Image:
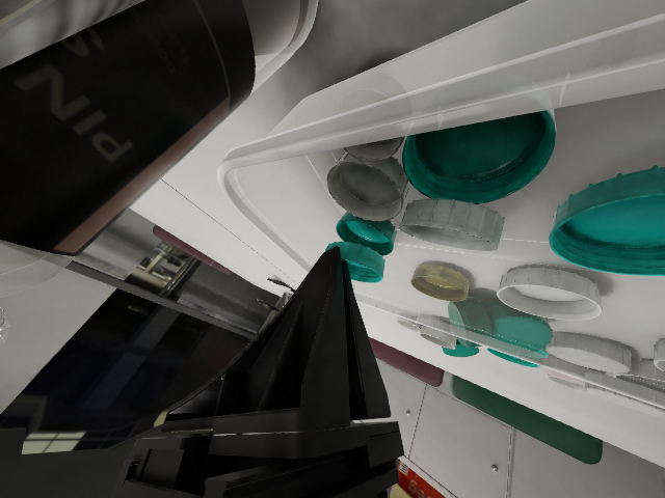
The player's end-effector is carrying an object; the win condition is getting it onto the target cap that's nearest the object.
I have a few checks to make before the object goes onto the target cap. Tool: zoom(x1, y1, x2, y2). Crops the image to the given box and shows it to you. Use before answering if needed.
zoom(320, 190, 430, 300)
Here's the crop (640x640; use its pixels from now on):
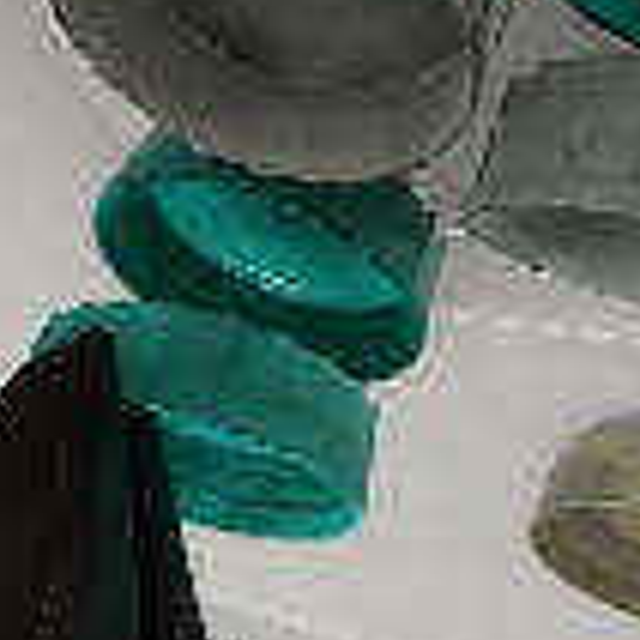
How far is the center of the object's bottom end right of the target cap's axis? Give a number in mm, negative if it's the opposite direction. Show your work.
Leading end at (206, 377), target cap at (250, 288)
Gap along the axis ≈ 12.6 mm
Pushed straight on, it lands at (249, 289)
Its miss has a component of 1.2 px left
Scale that way ≈ 8.57 px/mm
Offset = 1.2 / 8.57 = 0.1 mm
Answer: -0.1
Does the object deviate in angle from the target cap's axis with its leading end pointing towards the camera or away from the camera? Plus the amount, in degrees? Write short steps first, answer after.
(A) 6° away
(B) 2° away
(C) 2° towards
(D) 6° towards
If it were straight, the object would be seen about 67° from end-on
It's seen about 69° from end-on
Its rear end leans 69 - 67 = 2° away from the camera, so its leading end points towards the camera
Answer: C
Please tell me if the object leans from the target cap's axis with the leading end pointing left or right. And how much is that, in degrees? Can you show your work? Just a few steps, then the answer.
Leading end at (206, 377)
10 mm back along its center line: (183, 458)
If it were straight, that would be at (170, 452)
The difference has a component of 14.4 px right
At about 9.11 px/mm, that's 14.4 / 9.11 = 1.6 mm
Its rear end leans asin(1.6 / 10) = 9° that way, so its leading end points left
Answer: 9° left
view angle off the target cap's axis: 62°
